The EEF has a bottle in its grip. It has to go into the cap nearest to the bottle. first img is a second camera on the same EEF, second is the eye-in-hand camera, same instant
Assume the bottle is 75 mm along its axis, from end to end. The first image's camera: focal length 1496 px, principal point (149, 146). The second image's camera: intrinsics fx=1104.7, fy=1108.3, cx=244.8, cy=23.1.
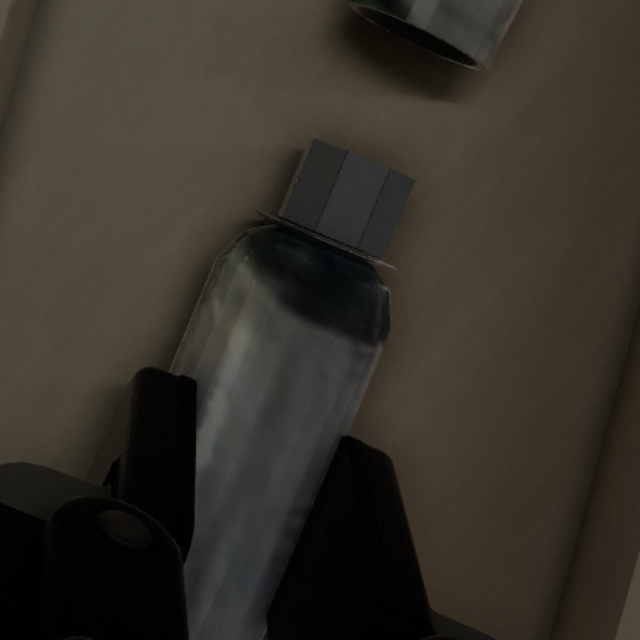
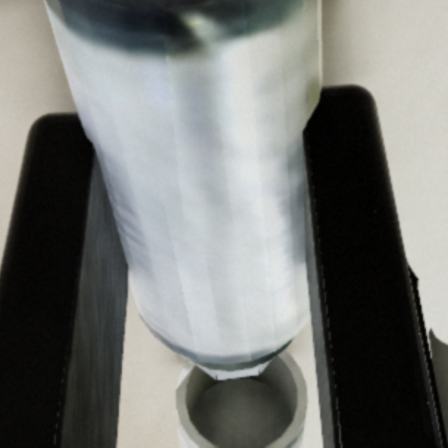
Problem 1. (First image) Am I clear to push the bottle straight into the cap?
Not yet. Tilt the bottle's back end 4 degrees left, pivoting on its leading end. Shift the bottle 0.22 cm towards the camera. Then slide it straight in.
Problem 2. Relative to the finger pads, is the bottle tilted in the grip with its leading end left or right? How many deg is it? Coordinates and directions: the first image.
1 degree left
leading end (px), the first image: (361, 158)
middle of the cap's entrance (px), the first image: (416, 36)
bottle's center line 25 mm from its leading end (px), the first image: (279, 358)
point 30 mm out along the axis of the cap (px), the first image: (298, 271)
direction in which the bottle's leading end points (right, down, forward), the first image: [0.38, -0.92, -0.01]
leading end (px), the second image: (232, 328)
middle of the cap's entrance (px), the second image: (241, 395)
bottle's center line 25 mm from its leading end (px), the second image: (216, 225)
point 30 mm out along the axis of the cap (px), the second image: (243, 284)
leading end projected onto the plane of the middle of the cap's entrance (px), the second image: (232, 381)
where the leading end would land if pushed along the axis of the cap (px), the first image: (421, 41)
